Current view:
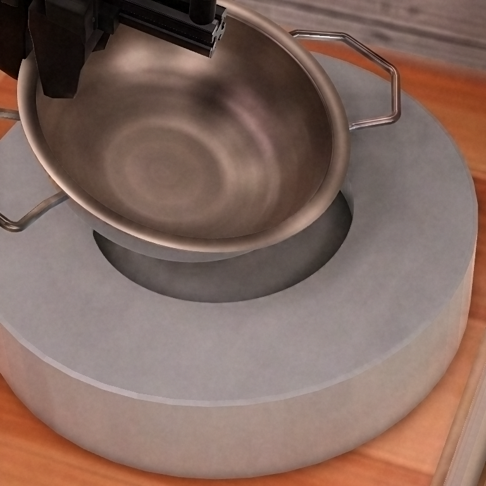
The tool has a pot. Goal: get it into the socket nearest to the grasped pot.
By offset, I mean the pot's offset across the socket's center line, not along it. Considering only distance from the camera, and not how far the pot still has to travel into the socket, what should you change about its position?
Move it closer to the camera
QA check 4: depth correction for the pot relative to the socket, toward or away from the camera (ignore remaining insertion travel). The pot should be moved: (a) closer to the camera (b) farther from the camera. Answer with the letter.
a
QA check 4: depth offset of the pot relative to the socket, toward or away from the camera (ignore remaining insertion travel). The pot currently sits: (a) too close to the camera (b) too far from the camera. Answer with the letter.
b
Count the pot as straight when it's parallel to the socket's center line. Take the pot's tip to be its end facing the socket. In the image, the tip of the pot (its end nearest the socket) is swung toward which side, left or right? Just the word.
left
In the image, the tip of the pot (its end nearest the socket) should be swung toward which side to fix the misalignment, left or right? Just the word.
right
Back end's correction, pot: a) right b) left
b
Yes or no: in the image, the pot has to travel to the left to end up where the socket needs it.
No
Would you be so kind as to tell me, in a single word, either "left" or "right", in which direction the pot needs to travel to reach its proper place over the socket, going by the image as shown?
right
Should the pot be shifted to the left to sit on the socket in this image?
No
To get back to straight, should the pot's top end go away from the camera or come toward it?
Away
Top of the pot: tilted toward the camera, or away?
Toward
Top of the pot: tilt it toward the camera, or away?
Away
